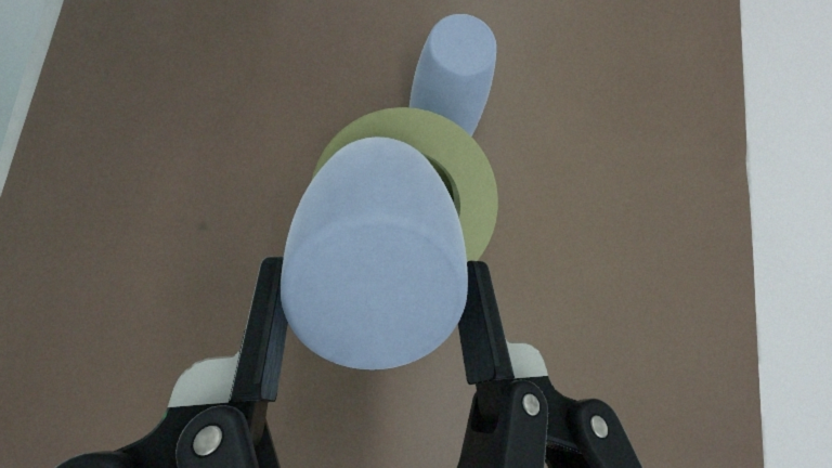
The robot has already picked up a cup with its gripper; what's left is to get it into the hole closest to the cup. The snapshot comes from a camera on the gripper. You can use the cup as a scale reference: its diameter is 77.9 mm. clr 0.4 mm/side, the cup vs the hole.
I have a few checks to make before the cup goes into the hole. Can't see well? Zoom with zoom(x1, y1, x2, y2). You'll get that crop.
zoom(260, 80, 550, 370)
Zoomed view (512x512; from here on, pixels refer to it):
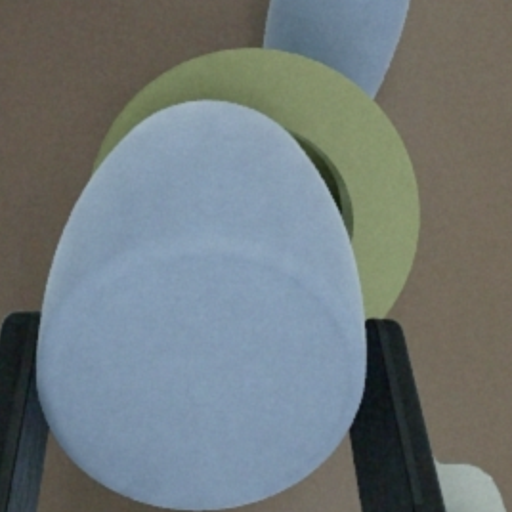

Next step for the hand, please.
Swing the cup's tail end 6° to the left and 8° toward the top of the picture, pivoting on its leading end. Shift the cup 13.6 mm to the right and 6.9 mm toward the bottom of the picture. Then push it straight in.

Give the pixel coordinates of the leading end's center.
[212, 215]

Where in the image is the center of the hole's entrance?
[253, 227]

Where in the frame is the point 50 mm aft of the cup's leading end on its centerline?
[211, 267]

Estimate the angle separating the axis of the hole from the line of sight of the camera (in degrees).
9°

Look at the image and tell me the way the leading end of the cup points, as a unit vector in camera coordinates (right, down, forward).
[-0.11, -0.38, 0.92]

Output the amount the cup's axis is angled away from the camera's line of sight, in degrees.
16°

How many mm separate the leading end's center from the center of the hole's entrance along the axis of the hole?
Hard to tell from nearly end-on: about 13 to 33 mm. A look from the side would settle it.

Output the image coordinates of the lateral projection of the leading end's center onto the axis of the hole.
[251, 234]

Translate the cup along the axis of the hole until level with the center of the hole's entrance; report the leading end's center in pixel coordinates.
[218, 209]
